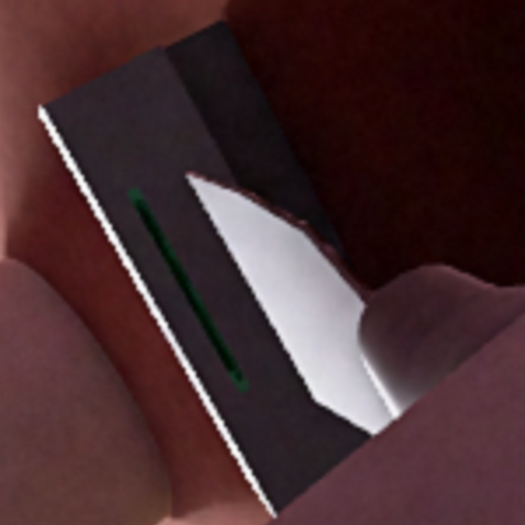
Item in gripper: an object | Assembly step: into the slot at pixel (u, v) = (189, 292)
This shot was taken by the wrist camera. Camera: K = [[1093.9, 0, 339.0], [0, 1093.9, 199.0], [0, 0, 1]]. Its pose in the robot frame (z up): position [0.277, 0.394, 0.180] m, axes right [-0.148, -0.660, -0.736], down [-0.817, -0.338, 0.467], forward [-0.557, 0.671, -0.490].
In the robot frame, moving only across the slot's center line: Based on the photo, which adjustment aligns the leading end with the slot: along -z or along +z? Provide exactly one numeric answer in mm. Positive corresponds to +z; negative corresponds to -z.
5

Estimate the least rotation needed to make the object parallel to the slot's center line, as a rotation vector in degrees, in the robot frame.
[0, 0, 0]

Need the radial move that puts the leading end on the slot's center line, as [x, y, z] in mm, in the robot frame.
[-6.1, -1.7, 5.2]

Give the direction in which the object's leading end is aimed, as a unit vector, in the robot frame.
[-0.48, 0.84, -0.27]

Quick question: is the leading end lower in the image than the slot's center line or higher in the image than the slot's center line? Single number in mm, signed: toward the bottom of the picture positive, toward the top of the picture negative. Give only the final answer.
-8

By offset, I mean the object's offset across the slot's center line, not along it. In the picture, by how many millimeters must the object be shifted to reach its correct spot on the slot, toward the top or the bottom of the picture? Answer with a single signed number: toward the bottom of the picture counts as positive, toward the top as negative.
+8 mm

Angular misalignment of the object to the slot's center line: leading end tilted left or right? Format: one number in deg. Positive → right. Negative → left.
0
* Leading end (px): (254, 288)
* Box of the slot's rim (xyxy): [137, 199, 240, 381]
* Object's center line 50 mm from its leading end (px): (328, 323)
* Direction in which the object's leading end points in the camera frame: [-0.28, -0.02, 0.96]
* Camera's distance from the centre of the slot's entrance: 27.0 cm

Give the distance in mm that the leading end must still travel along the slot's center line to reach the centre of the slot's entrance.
Hard to tell from nearly end-on: roughly 63 to 91 mm. A side view would settle it.
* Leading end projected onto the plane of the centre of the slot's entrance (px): (197, 259)
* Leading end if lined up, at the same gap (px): (245, 331)
